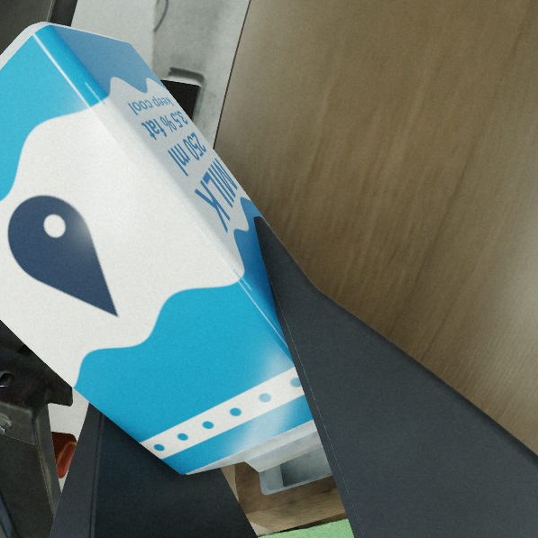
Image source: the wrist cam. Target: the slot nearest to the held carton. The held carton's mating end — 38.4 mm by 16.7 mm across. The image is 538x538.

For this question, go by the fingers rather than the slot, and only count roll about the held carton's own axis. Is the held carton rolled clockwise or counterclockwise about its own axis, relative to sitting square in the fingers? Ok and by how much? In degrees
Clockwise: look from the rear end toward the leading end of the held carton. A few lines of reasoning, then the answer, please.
Across its leading end, its midline runs from (260, 470) to (379, 418)
Square in the fingers, that would run from (260, 471) to (379, 417)
So it's rolled about 1° clockwise
Answer: Clockwise, 1°
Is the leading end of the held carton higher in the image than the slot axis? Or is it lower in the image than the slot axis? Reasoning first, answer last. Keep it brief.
Leading end at (317, 446), slot at (320, 448)
Gap along the axis ≈ 14.3 mm
Pushed straight in, it lands at (331, 462)
Its miss has a component of 15.9 px toward the bottom of the picture
Scale that way ≈ 3.0 px/mm
Offset = 15.9 / 3.0 = 5.3 mm
Answer: Lower
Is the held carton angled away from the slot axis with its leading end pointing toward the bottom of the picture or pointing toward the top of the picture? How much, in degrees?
Down, 13°
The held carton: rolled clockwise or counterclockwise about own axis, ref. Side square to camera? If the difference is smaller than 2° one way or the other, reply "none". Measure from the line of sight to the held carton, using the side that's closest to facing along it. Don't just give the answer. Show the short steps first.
Across its leading end, its midline runs from (260, 470) to (379, 418)
Square to the camera, that would run from (267, 492) to (366, 399)
So it's rolled about 26° clockwise
Answer: Clockwise
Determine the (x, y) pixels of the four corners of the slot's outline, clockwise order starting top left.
(260, 444), (372, 404), (388, 452), (268, 492)
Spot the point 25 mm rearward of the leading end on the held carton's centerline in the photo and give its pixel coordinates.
(266, 392)
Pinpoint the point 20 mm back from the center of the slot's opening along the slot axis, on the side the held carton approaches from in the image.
(298, 423)
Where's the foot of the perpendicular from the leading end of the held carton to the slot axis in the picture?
(305, 431)
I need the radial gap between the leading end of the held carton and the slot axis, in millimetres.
6.2 mm
